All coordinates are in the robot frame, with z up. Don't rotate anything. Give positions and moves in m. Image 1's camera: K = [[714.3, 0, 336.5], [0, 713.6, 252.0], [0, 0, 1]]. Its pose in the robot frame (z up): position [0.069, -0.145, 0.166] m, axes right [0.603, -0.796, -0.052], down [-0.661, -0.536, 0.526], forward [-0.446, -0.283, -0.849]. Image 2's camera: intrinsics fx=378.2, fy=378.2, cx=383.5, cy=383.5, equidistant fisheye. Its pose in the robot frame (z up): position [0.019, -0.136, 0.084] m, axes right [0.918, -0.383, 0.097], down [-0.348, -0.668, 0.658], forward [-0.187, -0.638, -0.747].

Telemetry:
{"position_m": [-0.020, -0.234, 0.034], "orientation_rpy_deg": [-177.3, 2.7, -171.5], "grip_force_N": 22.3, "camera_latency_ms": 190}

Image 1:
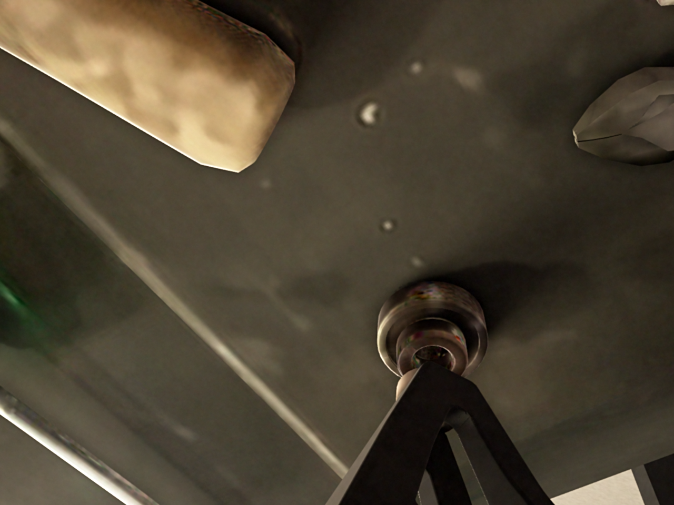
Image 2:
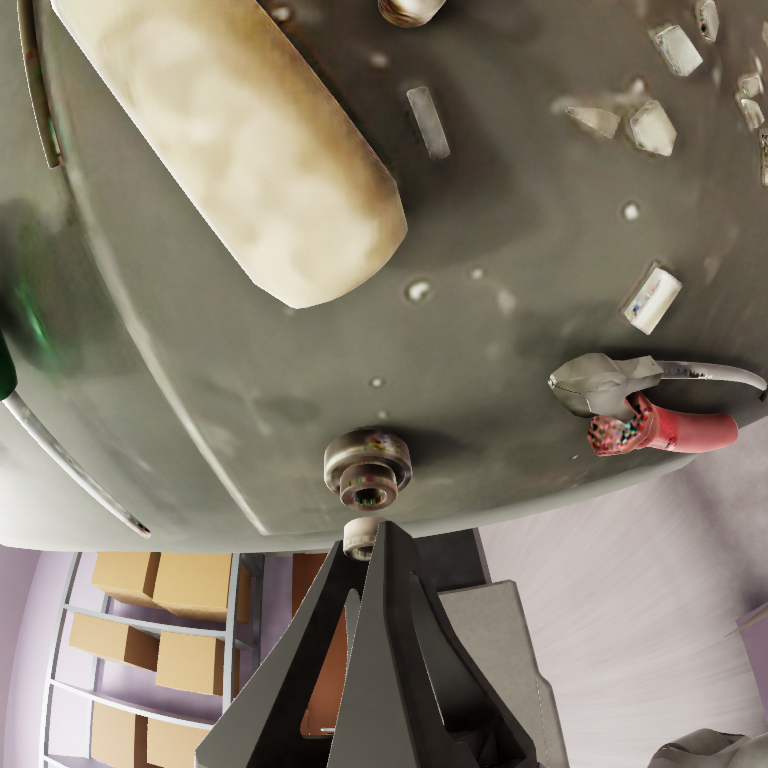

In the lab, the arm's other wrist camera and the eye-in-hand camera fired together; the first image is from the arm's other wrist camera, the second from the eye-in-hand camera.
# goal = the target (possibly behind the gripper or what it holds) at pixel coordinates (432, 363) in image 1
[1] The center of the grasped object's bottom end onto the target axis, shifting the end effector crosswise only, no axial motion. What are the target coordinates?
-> [-0.021, -0.237, 0.034]
